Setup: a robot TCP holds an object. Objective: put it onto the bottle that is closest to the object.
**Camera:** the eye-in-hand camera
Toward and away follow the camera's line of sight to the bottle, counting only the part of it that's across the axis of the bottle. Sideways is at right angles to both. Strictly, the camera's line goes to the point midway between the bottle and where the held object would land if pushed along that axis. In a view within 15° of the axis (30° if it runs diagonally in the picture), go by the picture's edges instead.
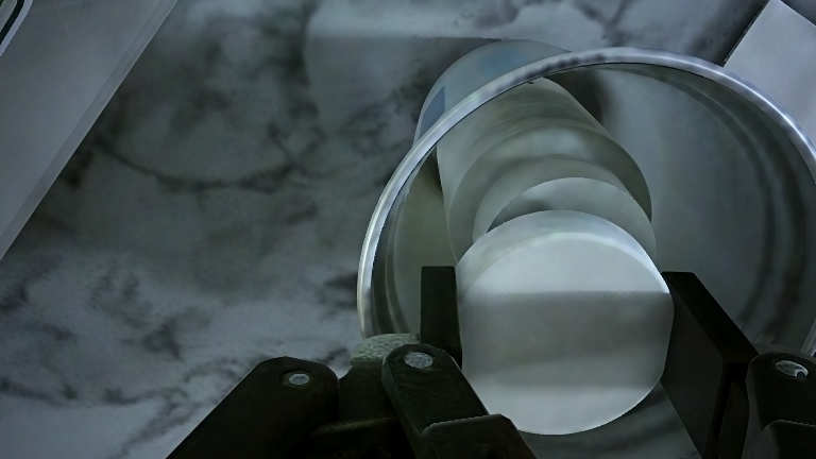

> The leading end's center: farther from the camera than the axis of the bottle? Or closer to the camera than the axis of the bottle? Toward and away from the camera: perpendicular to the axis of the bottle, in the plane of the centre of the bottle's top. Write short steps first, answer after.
Leading end at (550, 310), bottle at (567, 261)
Gap along the axis ≈ 13.1 mm
Pushed straight on, it lands at (540, 284)
Its miss has a component of 10.4 px farther from the camera
Scale that way ≈ 3.88 px/mm
Offset = 10.4 / 3.88 = 2.7 mm
Final answer: Farther
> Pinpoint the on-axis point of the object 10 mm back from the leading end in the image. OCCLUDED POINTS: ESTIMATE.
(559, 333)
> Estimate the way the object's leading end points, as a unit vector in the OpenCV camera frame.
[0.00, -0.37, 0.93]
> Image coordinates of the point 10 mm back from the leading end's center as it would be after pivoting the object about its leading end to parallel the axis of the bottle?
(559, 333)
